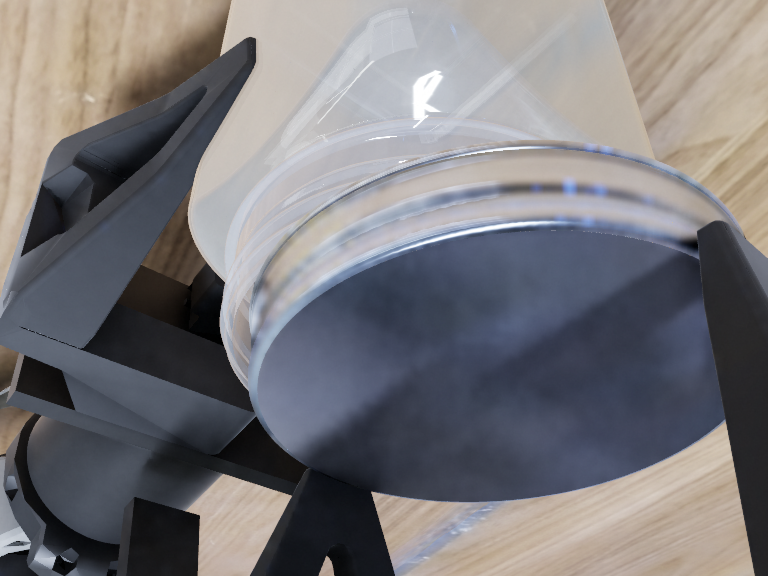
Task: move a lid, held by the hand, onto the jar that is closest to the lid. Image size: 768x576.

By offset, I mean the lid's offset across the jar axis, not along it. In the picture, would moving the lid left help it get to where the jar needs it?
Yes

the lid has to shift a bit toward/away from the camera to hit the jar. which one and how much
away, 12.8 mm

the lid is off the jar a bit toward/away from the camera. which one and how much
toward, 12.8 mm

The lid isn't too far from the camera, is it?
No, it isn't.
